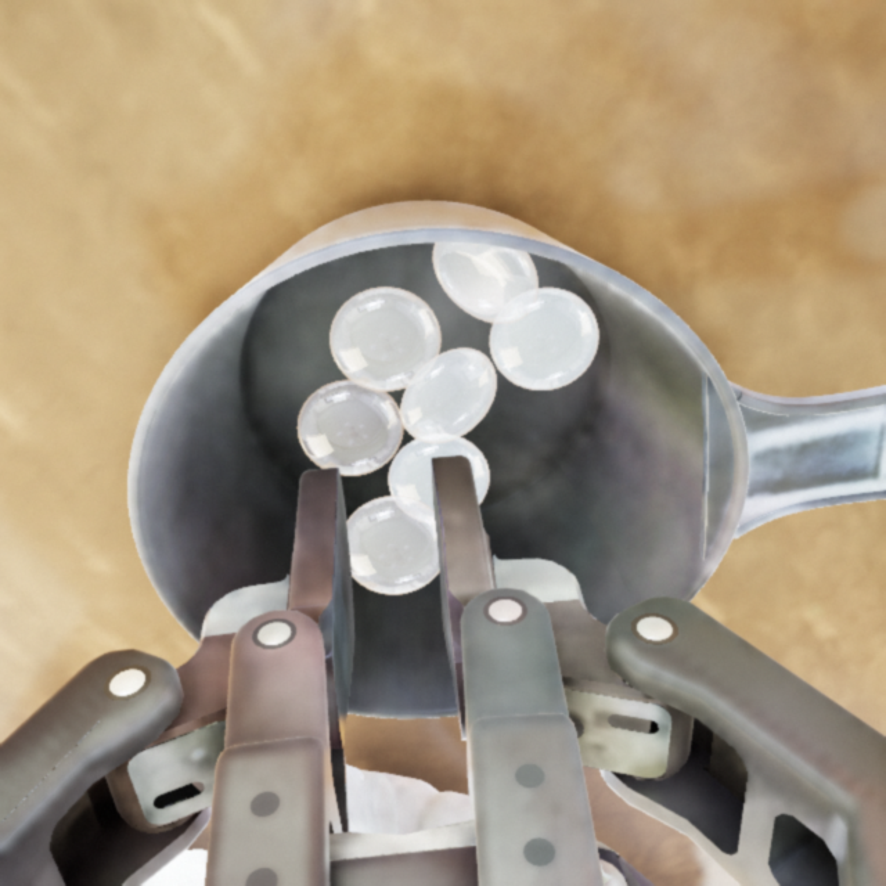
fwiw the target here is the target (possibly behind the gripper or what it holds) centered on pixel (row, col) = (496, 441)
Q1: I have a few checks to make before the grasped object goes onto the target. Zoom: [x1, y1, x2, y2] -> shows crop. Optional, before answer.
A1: [240, 380, 510, 650]
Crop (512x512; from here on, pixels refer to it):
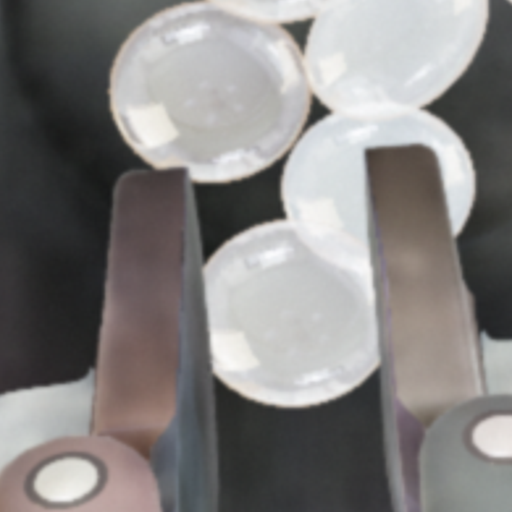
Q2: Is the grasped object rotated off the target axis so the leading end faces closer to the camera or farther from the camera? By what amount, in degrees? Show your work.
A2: Leading end at (293, 295)
10 mm back along its center line: (295, 351)
If it were straight, that would be at (296, 362)
The difference has a component of 10.3 px closer to the camera
At about 8.58 px/mm, that's 10.3 / 8.58 = 1.2 mm
Its tail end leans asin(1.2 / 10) = 7° that way, so its leading end points farther from the camera
Final answer: farther, 7°
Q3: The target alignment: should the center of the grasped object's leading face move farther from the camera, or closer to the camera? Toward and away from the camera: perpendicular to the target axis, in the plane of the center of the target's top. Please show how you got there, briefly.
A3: Leading end at (293, 295), target at (382, 220)
Gap along the axis ≈ 6.5 mm
Pushed straight on, it lands at (291, 255)
Its miss has a component of 26.3 px farther from the camera
Scale that way ≈ 8.3 px/mm
Offset = 26.3 / 8.3 = 3.2 mm
Final answer: closer
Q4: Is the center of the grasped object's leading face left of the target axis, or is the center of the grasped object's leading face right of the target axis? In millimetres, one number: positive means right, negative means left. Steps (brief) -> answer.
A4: Leading end at (293, 295), target at (382, 220)
Gap along the axis ≈ 6.5 mm
Pushed straight on, it lands at (291, 255)
Its miss has a component of 94.3 px left
Scale that way ≈ 10.28 px/mm
Offset = 94.3 / 10.28 = 9.2 mm
Final answer: -9.2
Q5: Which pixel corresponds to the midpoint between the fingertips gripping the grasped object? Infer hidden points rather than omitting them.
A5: (287, 247)
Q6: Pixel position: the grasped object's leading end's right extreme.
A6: (387, 286)
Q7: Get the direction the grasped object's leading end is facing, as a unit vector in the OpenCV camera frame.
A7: [-0.07, -0.43, 0.90]
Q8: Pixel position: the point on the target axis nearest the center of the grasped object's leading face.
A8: (387, 260)
